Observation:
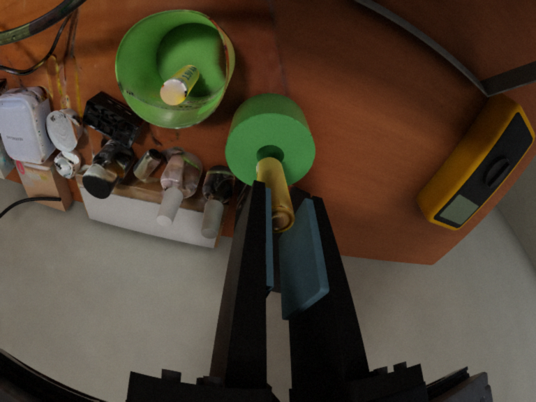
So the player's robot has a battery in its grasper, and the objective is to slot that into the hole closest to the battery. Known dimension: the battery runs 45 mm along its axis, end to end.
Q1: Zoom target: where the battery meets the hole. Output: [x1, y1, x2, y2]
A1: [170, 120, 340, 290]
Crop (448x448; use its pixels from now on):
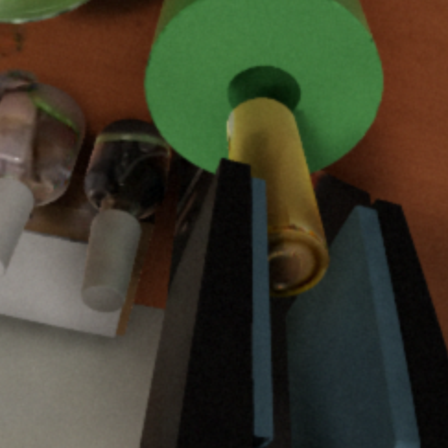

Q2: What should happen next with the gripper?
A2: Swing the battery's rear end 3° left and 8° to the far side, pivoting on its leading end. Shift the battery 3.8 mm to the far side. Then slide it straight in.

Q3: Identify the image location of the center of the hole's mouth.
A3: (264, 93)

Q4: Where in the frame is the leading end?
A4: (261, 124)

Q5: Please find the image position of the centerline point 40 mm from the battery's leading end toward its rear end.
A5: (279, 245)

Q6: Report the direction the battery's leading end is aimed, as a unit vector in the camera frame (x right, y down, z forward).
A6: [-0.06, -0.58, 0.81]

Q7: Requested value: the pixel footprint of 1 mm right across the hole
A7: 4.3

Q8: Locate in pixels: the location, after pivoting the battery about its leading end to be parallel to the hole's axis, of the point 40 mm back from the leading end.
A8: (266, 271)

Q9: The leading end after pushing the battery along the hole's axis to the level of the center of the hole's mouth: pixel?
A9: (259, 79)

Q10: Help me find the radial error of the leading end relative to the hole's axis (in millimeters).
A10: 3.9 mm
